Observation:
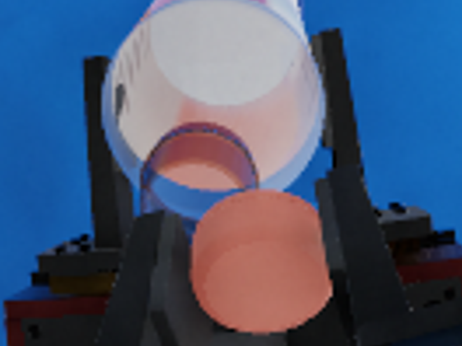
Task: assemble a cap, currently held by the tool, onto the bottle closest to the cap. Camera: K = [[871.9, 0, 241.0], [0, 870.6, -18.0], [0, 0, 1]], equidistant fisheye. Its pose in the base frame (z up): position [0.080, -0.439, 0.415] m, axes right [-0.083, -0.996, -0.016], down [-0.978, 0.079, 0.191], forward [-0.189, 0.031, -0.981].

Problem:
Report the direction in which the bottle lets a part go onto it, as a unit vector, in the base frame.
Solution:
[0.00, 0.00, -1.00]
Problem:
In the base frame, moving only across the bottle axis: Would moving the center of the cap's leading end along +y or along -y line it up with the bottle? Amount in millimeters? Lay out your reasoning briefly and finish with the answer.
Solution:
Move right ≈ -14.8 mm, along [-0.15, -0.99, 0.00]
Move to the far side ≈ -3.9 mm, along [-0.99, 0.15, 0.00]
y: -14.8 × -0.99 + -3.9 × 0.15 = 14.1 mm
So: +y, 14.1 mm
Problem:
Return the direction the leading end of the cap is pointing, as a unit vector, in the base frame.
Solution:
[0.19, 0.03, -0.98]
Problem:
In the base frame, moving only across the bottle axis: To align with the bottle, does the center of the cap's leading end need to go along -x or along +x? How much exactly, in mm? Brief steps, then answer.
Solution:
Move right ≈ -14.8 mm, along [-0.15, -0.99, 0.00]
Move to the far side ≈ -3.9 mm, along [-0.99, 0.15, 0.00]
x: -14.8 × -0.15 + -3.9 × -0.99 = 6.1 mm
So: +x, 6.1 mm
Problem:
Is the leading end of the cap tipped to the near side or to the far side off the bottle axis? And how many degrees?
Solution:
Near side, 11°
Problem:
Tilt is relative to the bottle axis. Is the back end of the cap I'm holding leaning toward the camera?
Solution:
No.
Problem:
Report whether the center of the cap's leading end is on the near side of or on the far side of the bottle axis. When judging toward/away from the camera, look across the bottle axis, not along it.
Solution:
Far side
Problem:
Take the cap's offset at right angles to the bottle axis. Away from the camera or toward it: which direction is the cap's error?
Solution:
Away from the camera.
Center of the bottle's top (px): (195, 210)
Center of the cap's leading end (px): (261, 241)
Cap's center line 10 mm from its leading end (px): (263, 271)
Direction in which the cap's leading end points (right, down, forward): [-0.03, -0.37, 0.93]
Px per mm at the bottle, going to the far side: 4.0
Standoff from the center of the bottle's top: 5.6 mm
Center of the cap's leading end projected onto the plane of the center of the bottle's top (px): (260, 230)
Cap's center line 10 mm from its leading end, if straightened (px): (261, 264)
